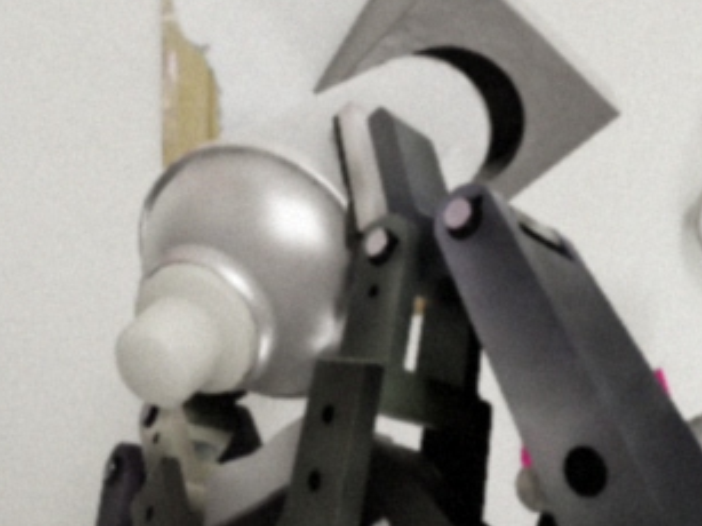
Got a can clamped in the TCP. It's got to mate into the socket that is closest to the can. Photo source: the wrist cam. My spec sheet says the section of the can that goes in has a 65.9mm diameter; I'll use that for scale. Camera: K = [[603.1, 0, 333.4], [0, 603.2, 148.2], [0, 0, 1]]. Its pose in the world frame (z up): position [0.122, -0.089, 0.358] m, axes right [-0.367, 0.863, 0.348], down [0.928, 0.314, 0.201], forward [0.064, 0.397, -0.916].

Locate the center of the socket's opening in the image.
(445, 121)
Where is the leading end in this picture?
(414, 129)
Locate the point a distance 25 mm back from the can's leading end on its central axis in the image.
(398, 143)
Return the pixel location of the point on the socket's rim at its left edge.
(372, 114)
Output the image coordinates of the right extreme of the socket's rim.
(524, 129)
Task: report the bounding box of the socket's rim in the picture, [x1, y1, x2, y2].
[372, 46, 524, 190]
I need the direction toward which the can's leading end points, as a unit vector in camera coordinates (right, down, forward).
[0.38, -0.27, 0.88]
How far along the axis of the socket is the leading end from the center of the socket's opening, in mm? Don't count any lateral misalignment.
Hard to tell from this far: about 0 to 27 mm. A closer look would settle it.
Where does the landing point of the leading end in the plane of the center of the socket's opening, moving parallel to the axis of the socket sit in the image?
(417, 126)
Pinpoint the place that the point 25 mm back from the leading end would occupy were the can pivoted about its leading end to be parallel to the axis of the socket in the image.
(402, 147)
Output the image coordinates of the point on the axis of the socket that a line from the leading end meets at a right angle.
(443, 124)
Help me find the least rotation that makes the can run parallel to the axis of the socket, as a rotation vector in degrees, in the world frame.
[-4, 1, 3]
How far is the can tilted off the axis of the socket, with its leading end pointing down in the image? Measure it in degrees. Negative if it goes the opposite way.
4
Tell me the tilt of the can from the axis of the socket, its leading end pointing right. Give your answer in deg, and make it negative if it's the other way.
3
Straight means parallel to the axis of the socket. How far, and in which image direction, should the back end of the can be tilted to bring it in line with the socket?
3° to the right
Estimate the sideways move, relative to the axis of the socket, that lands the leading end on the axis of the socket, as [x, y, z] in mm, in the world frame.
[-6.5, 7.7, 8.5]
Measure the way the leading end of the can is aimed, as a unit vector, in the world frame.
[-0.33, 0.60, -0.73]
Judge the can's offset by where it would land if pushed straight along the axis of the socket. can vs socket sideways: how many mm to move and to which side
12.7 mm, right
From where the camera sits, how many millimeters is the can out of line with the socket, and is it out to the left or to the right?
12.7 mm, to the left
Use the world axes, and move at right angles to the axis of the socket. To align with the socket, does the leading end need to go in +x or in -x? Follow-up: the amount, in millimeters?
6.5 mm -x
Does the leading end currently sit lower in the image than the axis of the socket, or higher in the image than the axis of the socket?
Lower
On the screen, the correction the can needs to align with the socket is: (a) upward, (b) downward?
(a) upward
